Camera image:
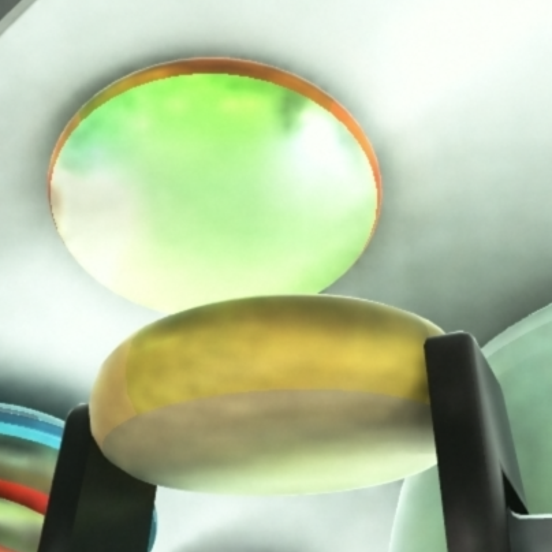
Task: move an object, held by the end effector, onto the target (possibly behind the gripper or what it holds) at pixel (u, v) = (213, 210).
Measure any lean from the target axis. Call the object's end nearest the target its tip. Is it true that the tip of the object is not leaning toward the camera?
No

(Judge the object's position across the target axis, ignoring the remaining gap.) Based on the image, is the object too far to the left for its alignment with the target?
No

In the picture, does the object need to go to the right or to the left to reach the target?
It needs to go to the left.

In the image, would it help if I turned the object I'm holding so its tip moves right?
Yes

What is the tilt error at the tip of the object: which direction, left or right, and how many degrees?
Left, 2°
